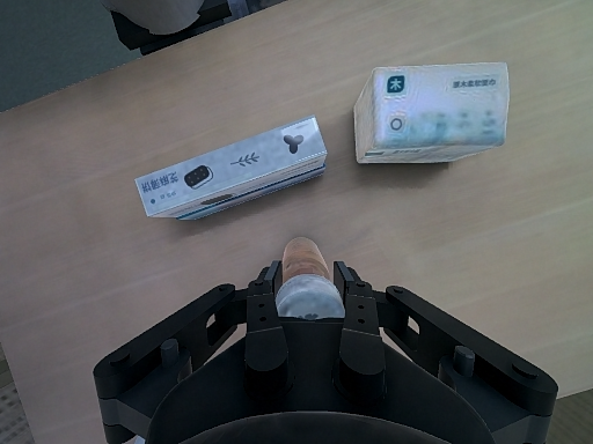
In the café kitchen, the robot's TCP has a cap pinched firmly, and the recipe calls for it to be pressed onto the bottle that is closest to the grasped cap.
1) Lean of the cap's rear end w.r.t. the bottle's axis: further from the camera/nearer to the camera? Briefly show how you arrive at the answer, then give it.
Leading end at (308, 304)
10 mm back along its center line: (309, 315)
If it were straight, that would be at (308, 312)
The difference has a component of 2.6 px further from the camera
At about 1.77 px/mm, that's 2.6 / 1.77 = 1.5 mm
Its rear end leans asin(1.5 / 10) = 9° that way, so its leading end points nearer to the camera
Answer: Further
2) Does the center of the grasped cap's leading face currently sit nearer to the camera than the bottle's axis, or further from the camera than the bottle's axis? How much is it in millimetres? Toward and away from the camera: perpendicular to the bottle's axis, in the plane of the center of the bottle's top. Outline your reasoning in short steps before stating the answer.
Leading end at (308, 304), bottle at (307, 296)
Gap along the axis ≈ 21.5 mm
Pushed straight on, it lands at (307, 291)
Its miss has a component of 4.3 px nearer to the camera
Scale that way ≈ 1.37 px/mm
Offset = 4.3 / 1.37 = 3.1 mm
Answer: Nearer, 3.1 mm
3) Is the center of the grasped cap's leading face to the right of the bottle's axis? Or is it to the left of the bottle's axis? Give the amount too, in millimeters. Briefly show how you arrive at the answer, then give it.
Leading end at (308, 304), bottle at (307, 296)
Gap along the axis ≈ 21.5 mm
Pushed straight on, it lands at (307, 291)
Its miss has a component of 0.3 px to the right
Scale that way ≈ 1.38 px/mm
Offset = 0.3 / 1.38 = 0.2 mm
Answer: Right, 0.2 mm
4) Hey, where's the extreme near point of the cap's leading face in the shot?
(306, 273)
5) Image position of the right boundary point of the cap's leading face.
(341, 303)
